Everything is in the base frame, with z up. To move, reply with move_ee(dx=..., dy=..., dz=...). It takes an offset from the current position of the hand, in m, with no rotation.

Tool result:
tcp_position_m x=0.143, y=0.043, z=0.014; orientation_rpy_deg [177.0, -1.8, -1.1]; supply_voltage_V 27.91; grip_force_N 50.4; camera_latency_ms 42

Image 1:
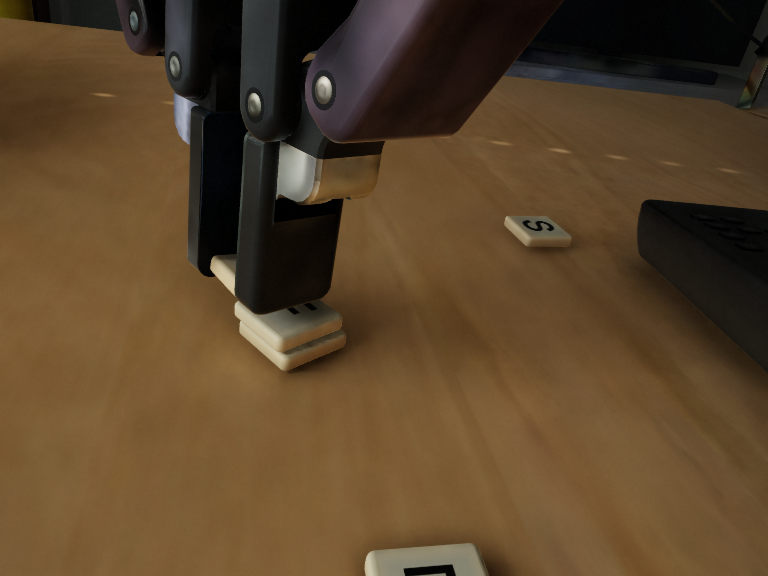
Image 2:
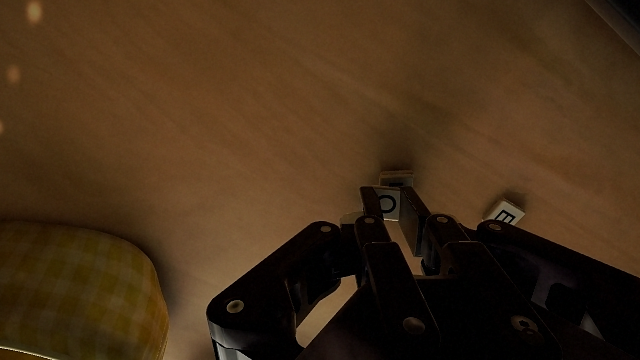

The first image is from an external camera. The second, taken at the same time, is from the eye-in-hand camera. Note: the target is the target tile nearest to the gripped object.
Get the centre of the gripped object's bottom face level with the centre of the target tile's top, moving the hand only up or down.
move_ee(dx=0.000, dy=0.000, dz=-0.004)

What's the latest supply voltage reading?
27.91 V
